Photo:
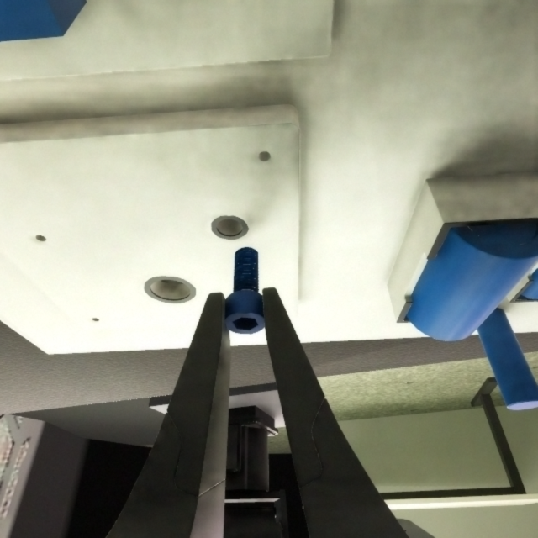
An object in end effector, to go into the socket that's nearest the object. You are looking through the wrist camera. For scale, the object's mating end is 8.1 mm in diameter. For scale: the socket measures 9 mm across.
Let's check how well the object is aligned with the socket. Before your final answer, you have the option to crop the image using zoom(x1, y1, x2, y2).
zoom(150, 160, 320, 330)
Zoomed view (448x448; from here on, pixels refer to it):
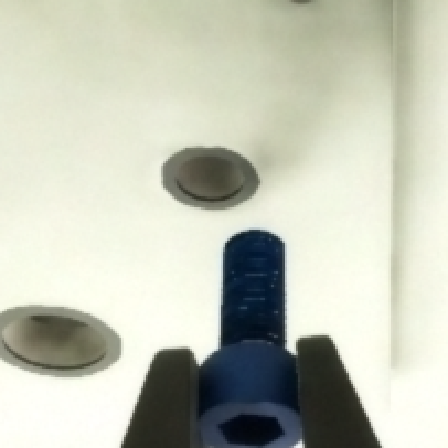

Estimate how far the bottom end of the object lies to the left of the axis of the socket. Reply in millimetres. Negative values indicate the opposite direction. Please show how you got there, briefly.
Leading end at [254, 247], socket at [209, 179]
Gap along the axis ≈ 8.7 mm
Pushed straight in, it lands at [255, 198]
Its miss has a component of 46.0 px to the right
Scale that way ≈ 7.43 px/mm
Offset = 46.0 / 7.43 = 6.2 mm
So: -6.2

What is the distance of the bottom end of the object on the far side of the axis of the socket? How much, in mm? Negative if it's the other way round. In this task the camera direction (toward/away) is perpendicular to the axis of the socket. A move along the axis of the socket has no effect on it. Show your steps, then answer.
Leading end at [254, 247], socket at [209, 179]
Gap along the axis ≈ 8.7 mm
Pushed straight in, it lands at [255, 198]
Its miss has a component of 16.3 px further from the camera
Scale that way ≈ 4.91 px/mm
Offset = 16.3 / 4.91 = 3.3 mm
So: 3.3

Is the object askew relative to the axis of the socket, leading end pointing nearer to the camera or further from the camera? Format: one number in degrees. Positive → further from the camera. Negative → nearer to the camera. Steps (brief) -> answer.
If it were straight, the object would be seen about 52° from end-on
It's seen about 47° from end-on
Its tail end leans 52 - 47 = 5° nearer to the camera, so its leading end points further from the camera
So: 5
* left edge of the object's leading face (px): [222, 246]
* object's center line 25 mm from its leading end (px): [251, 408]
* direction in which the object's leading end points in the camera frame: [-0.03, -0.76, 0.65]
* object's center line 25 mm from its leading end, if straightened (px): [251, 417]
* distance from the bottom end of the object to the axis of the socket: 7.0 mm
